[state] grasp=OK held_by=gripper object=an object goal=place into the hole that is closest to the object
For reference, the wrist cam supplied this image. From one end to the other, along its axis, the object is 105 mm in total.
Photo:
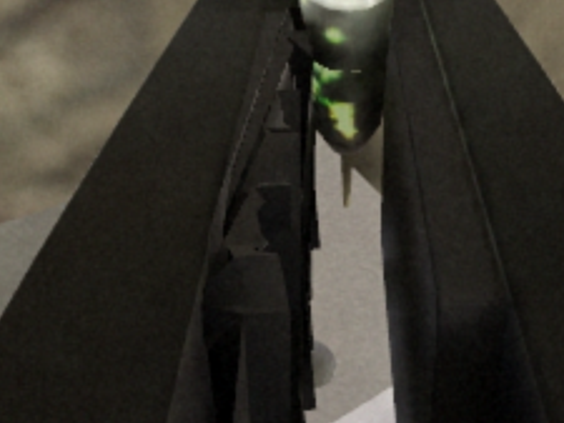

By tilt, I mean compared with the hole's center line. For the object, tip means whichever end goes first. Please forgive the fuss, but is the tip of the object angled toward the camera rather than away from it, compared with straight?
No
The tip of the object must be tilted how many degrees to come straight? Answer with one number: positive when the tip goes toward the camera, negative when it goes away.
+12°
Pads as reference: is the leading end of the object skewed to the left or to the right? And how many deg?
0 deg
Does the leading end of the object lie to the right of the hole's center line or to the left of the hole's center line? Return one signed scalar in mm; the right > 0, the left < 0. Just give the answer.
-2.2
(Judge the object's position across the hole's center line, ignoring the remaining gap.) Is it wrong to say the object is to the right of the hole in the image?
Yes
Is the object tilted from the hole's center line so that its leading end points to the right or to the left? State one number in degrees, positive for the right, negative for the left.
11
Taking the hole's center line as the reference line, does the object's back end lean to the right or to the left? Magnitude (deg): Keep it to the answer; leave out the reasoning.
Left, 11 deg
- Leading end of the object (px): (346, 208)
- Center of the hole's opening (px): (308, 362)
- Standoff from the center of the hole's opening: 31.6 mm
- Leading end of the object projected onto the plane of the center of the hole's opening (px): (292, 360)
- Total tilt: 16 deg
